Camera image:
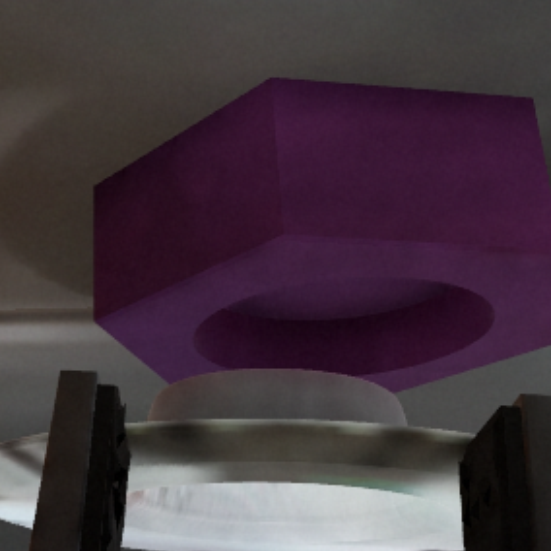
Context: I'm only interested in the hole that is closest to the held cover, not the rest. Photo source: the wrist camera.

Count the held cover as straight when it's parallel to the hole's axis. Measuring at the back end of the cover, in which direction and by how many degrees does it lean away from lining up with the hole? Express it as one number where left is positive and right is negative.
+4.5°
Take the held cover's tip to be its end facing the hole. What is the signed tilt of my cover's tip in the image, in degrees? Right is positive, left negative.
4.5°
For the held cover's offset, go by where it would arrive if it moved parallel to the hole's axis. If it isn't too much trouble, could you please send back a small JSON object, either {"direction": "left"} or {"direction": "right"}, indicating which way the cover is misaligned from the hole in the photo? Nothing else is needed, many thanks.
{"direction": "left"}
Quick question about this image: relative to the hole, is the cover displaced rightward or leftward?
It's displaced leftward.
